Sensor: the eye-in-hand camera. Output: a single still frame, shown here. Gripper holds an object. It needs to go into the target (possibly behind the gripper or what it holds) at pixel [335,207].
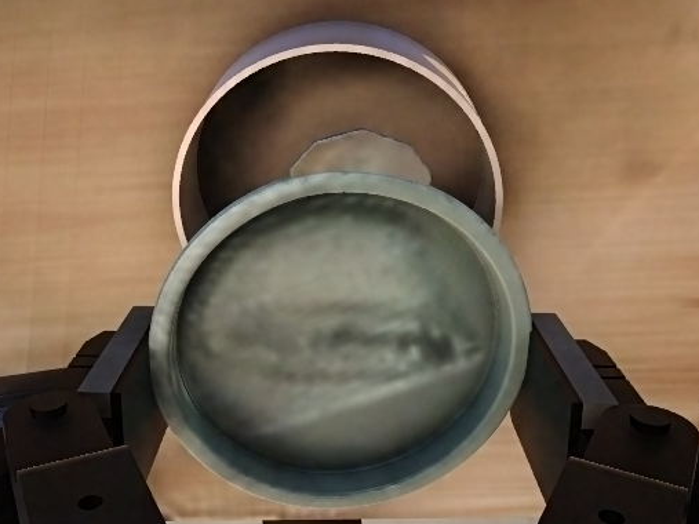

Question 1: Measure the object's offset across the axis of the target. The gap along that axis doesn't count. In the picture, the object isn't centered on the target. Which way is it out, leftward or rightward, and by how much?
Rightward, 1 mm

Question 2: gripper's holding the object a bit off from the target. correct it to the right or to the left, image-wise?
to the left

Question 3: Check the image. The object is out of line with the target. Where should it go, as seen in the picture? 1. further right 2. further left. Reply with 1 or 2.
2

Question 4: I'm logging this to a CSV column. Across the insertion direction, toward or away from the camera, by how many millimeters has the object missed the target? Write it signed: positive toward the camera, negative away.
-18

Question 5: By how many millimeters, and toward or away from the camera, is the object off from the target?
18 mm away from the camera.

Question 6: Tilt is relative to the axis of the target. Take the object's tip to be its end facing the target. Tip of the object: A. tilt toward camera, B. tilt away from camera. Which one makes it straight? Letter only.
A

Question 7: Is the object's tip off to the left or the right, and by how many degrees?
The left, 7°
